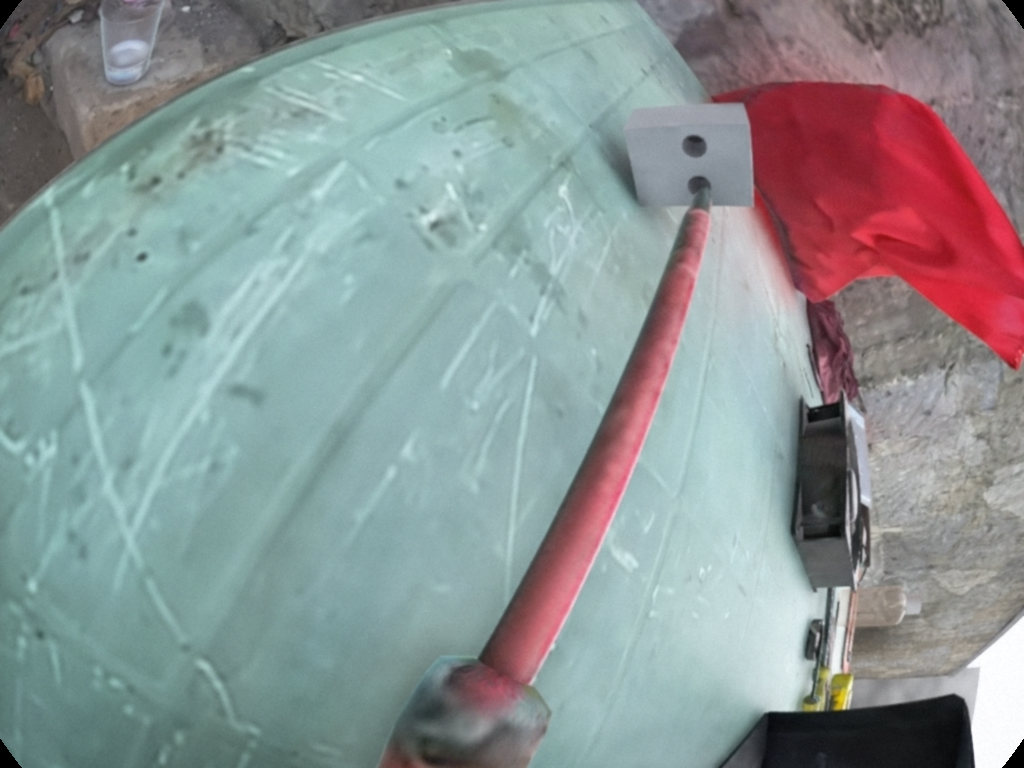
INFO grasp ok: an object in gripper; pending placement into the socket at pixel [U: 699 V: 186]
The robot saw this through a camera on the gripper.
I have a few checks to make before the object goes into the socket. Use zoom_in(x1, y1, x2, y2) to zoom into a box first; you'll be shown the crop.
zoom_in(610, 80, 770, 240)
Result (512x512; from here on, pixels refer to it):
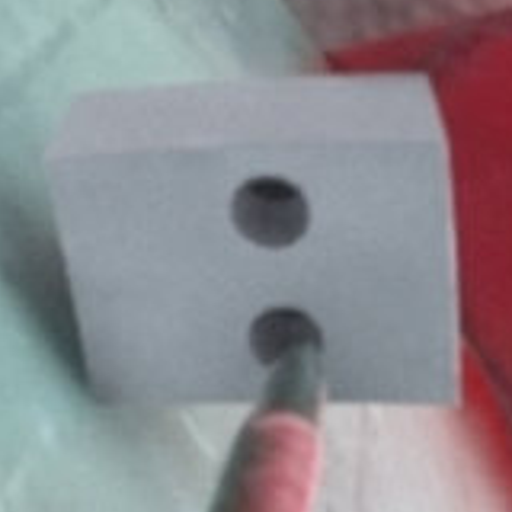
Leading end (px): x=305, y=354
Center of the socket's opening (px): x=286, y=341
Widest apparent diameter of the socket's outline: 78 px
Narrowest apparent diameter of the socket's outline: 66 px
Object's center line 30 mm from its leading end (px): x=264, y=490
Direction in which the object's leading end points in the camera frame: [0.46, -0.73, 0.50]
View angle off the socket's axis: 26 degrees
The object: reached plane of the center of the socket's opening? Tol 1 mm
No
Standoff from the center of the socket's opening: 18.6 mm
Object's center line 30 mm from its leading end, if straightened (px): x=297, y=504
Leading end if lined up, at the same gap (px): x=281, y=415
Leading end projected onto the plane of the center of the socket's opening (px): x=307, y=284
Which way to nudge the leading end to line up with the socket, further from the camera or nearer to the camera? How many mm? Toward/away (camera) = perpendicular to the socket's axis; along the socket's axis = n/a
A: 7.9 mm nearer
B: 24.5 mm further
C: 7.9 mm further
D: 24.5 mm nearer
C
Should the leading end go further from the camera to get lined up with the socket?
Yes
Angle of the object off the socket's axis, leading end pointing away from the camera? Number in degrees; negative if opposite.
2
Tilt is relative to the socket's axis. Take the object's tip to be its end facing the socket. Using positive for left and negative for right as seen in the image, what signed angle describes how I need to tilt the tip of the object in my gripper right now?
6°
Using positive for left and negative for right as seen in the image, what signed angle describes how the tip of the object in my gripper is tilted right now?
-6°
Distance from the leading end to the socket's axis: 8.2 mm
